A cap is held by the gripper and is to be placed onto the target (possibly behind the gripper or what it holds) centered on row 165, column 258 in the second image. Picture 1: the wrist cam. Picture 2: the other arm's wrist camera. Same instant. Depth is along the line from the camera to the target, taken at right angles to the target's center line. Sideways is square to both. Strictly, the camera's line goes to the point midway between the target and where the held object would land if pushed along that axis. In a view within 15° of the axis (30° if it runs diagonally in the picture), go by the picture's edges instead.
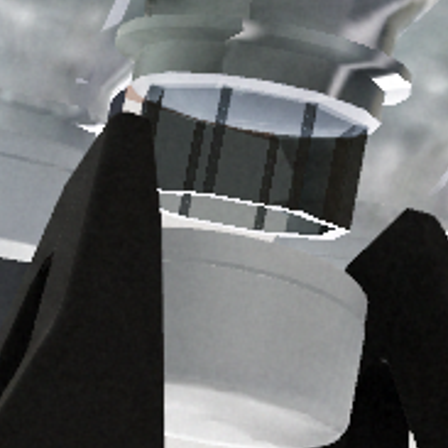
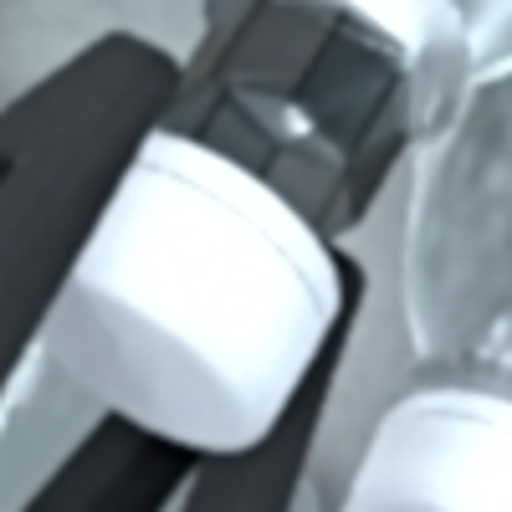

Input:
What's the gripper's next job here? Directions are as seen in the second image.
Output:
Swing the cap's back end 2.5° to the right and 11.9° nearer to the camera, pivoting on its leading end. Move the cap 2 mm nearer to the camera. Then slide it straight on.
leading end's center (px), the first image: (223, 277)
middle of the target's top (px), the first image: (234, 215)
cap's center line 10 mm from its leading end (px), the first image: (206, 373)
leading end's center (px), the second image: (216, 228)
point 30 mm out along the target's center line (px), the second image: (106, 441)
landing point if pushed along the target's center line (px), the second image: (249, 172)
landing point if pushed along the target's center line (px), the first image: (235, 213)

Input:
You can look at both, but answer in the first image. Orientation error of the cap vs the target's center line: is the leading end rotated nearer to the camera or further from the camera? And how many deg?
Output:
12.1° further

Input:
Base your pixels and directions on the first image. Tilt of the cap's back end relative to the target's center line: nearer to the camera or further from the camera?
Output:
nearer

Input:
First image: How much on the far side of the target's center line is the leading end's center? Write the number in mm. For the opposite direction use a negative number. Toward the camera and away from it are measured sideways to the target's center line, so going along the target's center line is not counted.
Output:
-2
